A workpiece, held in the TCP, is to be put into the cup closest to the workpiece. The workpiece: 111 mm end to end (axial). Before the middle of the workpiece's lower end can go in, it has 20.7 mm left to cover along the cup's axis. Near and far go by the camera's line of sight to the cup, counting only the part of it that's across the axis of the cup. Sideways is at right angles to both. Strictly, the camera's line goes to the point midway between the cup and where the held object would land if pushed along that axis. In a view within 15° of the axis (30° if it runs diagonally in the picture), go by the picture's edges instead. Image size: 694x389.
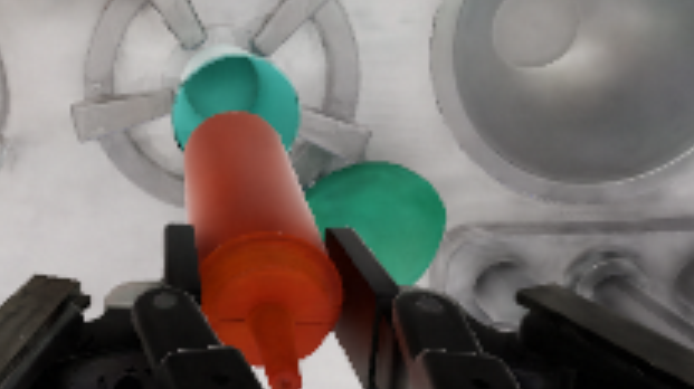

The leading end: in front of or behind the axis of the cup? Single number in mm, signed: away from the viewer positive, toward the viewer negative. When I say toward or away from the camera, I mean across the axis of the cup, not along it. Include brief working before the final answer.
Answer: Leading end at [233, 157], cup at [236, 117]
Gap along the axis ≈ 20.7 mm
Pushed straight in, it lands at [227, 141]
Its miss has a component of 19.3 px away from the viewer
Scale that way ≈ 2.57 px/mm
Offset = 19.3 / 2.57 = 7.5 mm
Final answer: 7.5

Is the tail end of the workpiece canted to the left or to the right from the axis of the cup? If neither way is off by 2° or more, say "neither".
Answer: Left

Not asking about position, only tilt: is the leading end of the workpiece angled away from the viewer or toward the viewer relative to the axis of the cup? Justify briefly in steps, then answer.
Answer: Leading end at [233, 157]
50 mm back along its center line: [249, 227]
If it were straight, that would be at [251, 210]
The difference has a component of 15.8 px away from the viewer
At about 3.39 px/mm, that's 15.8 / 3.39 = 4.7 mm
Its tail end leans asin(4.7 / 50) = 5° that way, so its leading end points toward the viewer
Final answer: Toward

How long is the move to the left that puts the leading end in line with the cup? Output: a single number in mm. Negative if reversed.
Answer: -6.0

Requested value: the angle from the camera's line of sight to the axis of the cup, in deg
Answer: 15°
